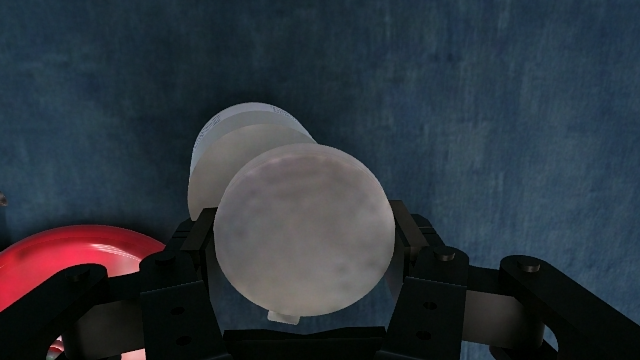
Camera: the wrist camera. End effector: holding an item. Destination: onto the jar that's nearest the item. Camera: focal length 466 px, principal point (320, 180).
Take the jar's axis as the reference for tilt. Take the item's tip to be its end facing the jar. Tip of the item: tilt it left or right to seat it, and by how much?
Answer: Left by 11°
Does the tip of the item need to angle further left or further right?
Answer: Further left
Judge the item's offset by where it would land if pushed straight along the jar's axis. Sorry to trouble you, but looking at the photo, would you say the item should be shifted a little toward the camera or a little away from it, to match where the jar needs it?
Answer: toward
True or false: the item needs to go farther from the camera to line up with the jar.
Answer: False
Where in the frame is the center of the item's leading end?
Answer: (304, 225)
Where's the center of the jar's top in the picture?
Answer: (265, 197)
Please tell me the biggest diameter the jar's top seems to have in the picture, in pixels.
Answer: 151
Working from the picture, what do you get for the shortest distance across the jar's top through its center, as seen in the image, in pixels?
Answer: 139
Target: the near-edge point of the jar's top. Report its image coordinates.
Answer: (237, 128)
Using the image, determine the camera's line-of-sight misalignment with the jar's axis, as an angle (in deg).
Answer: 21
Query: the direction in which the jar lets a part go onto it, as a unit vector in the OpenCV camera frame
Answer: [-0.22, -0.31, 0.92]
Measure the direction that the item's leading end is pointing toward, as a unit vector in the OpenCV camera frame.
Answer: [-0.03, -0.35, 0.94]
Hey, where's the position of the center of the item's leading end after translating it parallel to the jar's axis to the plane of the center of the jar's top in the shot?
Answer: (297, 209)
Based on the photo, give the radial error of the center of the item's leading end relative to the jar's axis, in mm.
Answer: 11.6
